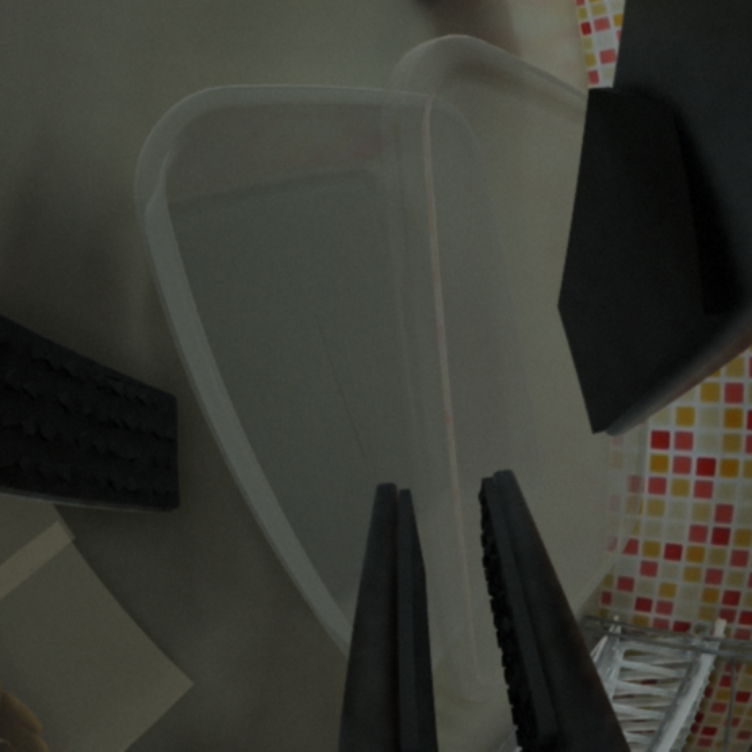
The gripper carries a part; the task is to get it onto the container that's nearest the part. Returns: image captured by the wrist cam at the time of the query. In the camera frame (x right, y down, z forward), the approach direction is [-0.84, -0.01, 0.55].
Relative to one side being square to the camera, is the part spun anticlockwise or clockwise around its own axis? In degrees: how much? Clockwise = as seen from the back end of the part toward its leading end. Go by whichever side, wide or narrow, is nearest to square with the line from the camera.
22° anticlockwise

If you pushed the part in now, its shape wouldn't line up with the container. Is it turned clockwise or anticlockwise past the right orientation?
It's turned clockwise past it.

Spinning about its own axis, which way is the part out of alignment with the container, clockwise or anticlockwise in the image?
It's out clockwise.

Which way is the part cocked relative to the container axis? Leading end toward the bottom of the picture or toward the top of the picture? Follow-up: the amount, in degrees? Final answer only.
7° up

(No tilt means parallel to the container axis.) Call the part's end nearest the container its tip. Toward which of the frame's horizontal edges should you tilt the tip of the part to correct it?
Toward the bottom edge

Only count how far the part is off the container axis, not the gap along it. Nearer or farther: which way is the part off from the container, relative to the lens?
Farther

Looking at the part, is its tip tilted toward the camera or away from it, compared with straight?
away

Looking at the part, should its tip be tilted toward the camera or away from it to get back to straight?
toward

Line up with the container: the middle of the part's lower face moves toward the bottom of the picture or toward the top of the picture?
down

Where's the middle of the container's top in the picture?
[430, 396]

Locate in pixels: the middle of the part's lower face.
[572, 395]

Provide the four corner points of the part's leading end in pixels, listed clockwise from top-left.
[374, 11], [633, 128], [628, 530], [456, 721]

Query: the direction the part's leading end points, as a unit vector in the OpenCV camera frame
[-0.75, -0.12, 0.65]

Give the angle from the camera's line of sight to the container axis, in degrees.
52

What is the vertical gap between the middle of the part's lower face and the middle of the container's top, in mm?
32.5

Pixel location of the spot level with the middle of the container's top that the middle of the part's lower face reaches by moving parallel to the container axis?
[474, 390]
